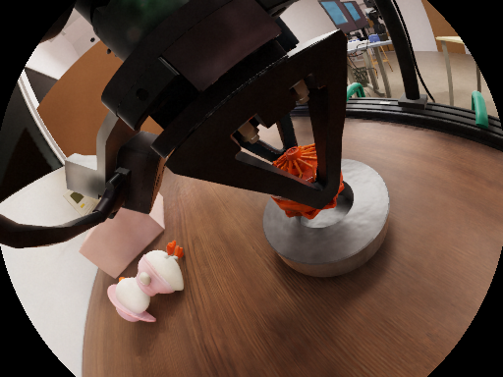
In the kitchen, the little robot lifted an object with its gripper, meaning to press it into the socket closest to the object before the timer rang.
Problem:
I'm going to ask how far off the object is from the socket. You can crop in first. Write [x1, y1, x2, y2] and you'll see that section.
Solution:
[220, 120, 390, 290]
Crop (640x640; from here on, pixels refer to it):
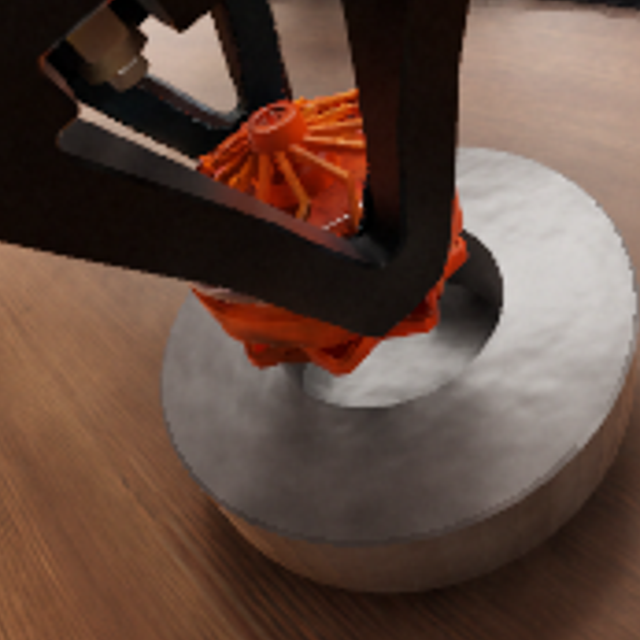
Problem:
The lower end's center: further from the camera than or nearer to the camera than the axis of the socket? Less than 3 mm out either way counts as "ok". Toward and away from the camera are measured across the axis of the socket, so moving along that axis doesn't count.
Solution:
Nearer
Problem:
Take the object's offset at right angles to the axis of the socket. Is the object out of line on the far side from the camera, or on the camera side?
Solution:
On the camera side, 7.0 mm.
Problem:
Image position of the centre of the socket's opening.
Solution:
(384, 303)
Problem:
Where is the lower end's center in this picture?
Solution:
(339, 273)
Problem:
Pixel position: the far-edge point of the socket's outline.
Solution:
(353, 231)
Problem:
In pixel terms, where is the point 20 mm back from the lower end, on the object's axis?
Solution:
(305, 193)
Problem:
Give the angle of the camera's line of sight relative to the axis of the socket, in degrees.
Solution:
44
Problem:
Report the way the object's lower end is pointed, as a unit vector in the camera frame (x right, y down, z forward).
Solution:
[0.48, 0.71, 0.52]
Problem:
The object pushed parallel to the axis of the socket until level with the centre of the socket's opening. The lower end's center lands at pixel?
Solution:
(365, 336)
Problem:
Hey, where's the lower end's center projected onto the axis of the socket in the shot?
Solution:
(359, 239)
